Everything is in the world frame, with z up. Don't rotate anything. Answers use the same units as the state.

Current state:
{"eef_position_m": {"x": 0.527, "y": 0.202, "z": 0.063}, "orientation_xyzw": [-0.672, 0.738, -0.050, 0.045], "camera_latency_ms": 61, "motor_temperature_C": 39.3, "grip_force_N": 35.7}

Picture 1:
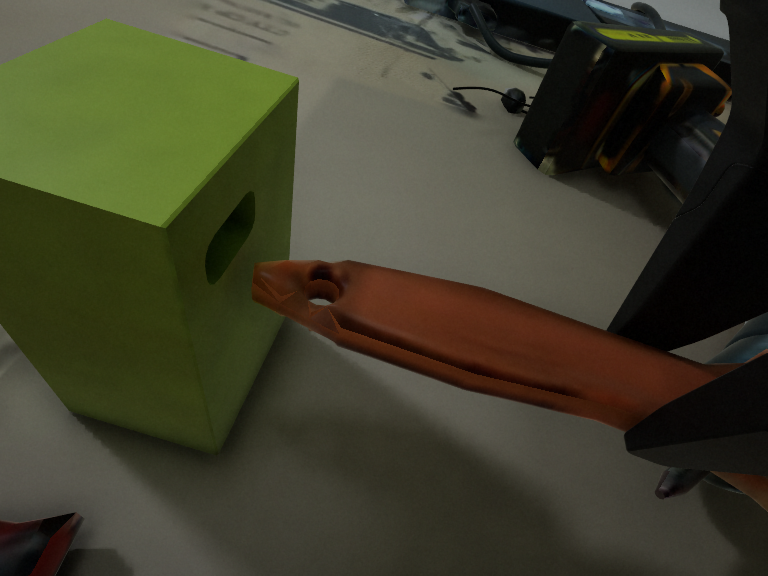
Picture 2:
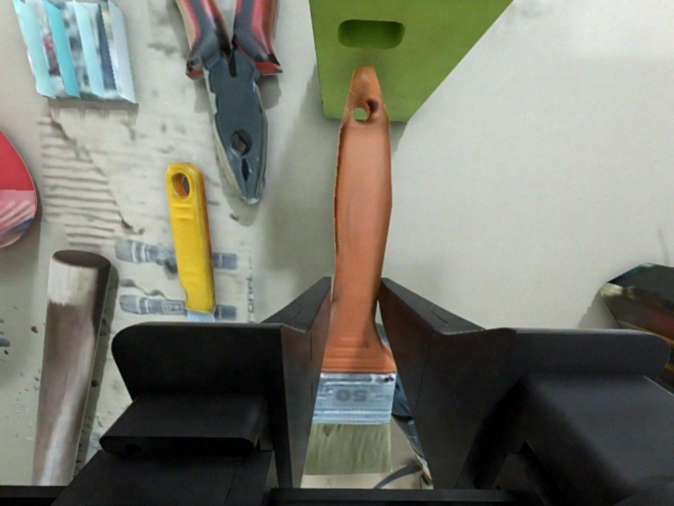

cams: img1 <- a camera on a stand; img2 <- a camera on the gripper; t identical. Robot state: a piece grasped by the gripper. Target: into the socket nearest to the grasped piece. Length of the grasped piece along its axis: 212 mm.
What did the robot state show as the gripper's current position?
{"x": 0.527, "y": 0.202, "z": 0.063}
